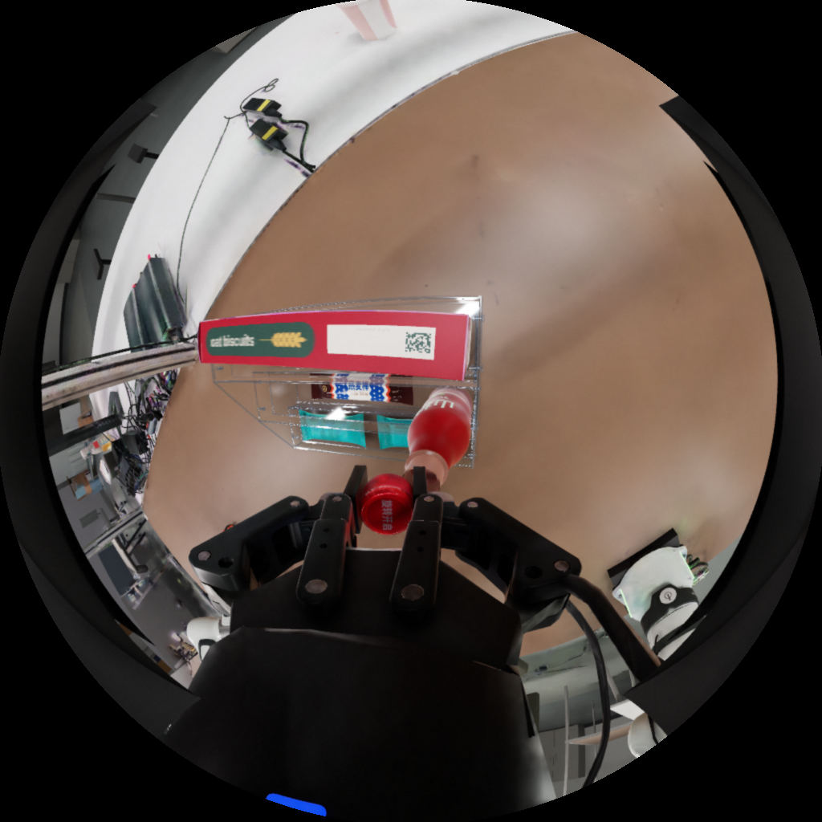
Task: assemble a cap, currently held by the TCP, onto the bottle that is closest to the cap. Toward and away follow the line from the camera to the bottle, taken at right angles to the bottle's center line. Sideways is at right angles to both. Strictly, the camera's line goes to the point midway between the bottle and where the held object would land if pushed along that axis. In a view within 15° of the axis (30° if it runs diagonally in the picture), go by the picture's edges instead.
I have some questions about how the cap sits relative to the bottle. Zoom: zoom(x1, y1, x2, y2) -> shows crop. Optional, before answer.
zoom(320, 390, 480, 550)
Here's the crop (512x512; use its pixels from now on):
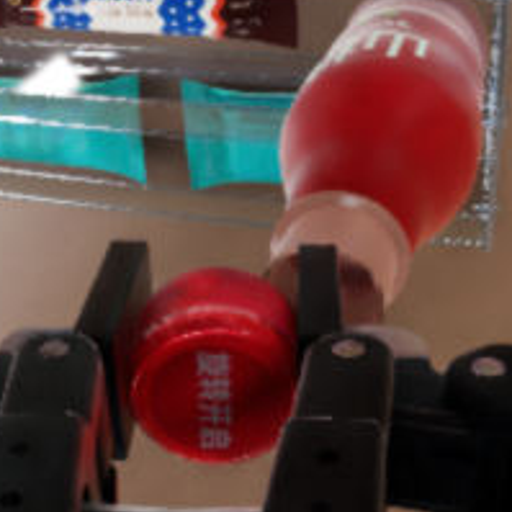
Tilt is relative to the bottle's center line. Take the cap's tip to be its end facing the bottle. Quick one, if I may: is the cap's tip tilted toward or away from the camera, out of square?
Away
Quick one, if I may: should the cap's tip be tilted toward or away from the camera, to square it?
Toward
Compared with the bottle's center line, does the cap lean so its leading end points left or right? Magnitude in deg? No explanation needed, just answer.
12° left
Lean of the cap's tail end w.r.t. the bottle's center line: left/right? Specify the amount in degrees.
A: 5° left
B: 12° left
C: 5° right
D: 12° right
D
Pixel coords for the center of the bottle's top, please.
[321, 301]
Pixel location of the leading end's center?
[220, 338]
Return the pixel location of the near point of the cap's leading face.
[248, 269]
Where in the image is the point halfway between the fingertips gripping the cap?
[225, 296]
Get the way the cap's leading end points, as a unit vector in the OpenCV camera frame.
[-0.02, -0.23, 0.97]
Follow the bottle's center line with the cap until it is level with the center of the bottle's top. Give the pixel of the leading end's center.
[250, 283]
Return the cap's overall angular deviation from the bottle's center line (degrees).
15
